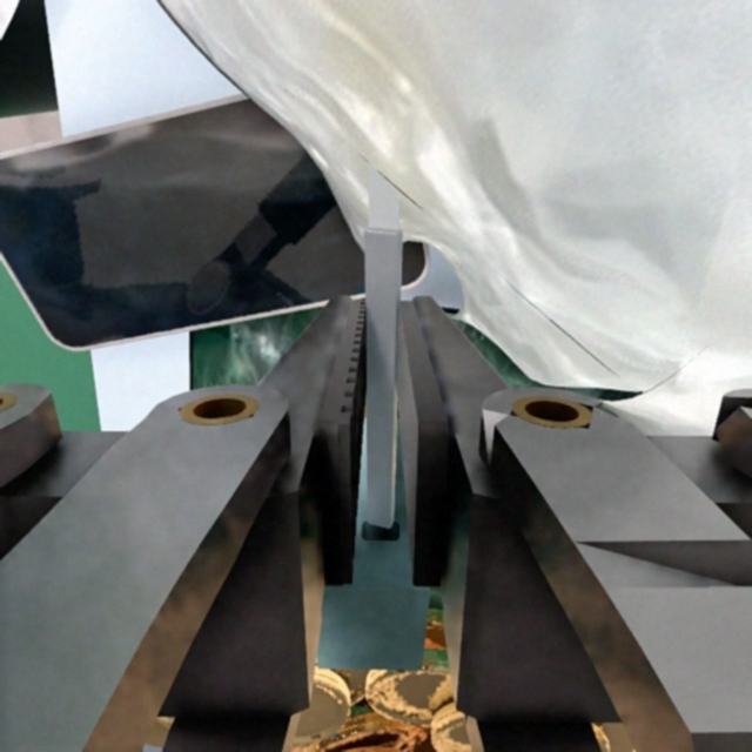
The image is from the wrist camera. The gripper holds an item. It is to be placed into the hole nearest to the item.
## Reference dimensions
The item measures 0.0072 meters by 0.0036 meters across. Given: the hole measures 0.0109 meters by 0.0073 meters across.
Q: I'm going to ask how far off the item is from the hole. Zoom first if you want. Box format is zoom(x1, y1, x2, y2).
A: zoom(320, 430, 450, 560)
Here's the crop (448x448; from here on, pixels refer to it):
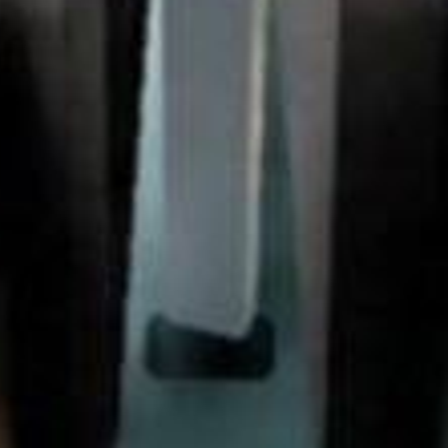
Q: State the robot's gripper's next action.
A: Roll the item 17 degrees anticlockwise, as seen from its back end. Then slide it straight in.
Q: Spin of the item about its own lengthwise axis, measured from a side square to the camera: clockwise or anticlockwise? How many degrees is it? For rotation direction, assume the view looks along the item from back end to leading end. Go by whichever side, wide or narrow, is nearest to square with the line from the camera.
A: Clockwise, 17 degrees
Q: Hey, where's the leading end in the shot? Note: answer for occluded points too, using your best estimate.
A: [209, 318]
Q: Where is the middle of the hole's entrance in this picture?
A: [209, 345]
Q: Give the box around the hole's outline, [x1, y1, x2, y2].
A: [142, 310, 276, 381]
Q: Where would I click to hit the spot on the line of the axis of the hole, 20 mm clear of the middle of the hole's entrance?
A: [213, 165]
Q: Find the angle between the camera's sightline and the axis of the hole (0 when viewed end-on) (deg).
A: 42 degrees
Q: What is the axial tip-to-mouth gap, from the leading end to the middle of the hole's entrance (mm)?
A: 3.3 mm
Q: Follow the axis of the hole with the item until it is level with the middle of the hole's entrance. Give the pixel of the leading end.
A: [208, 345]
